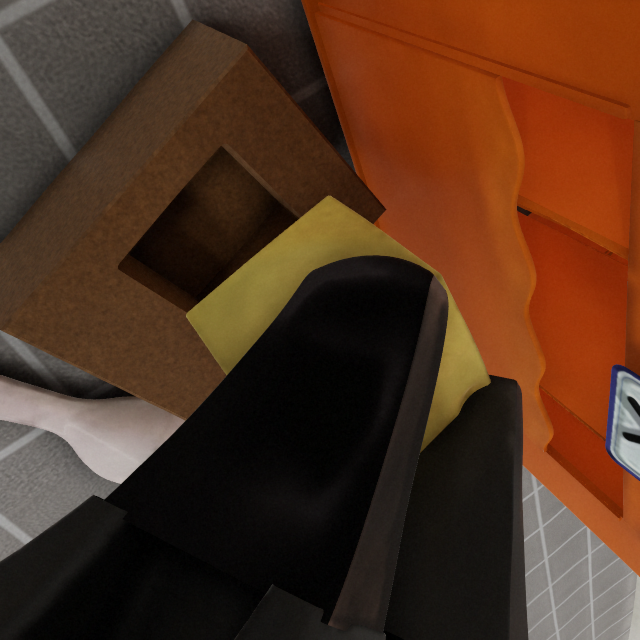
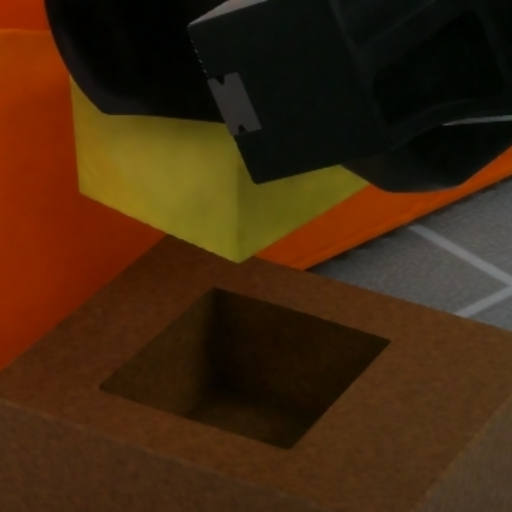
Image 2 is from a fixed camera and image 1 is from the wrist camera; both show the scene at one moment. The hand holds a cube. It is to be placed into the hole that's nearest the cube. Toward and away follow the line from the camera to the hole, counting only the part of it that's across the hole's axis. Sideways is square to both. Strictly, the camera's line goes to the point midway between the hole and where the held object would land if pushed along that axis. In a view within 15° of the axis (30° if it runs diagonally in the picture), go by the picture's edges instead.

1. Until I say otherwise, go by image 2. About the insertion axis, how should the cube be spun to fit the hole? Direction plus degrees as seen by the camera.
CCW 11.1°
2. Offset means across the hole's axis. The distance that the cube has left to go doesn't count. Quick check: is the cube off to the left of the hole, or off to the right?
It's off to the left.
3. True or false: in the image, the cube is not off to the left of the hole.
False
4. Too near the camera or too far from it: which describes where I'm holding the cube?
Too far from it.
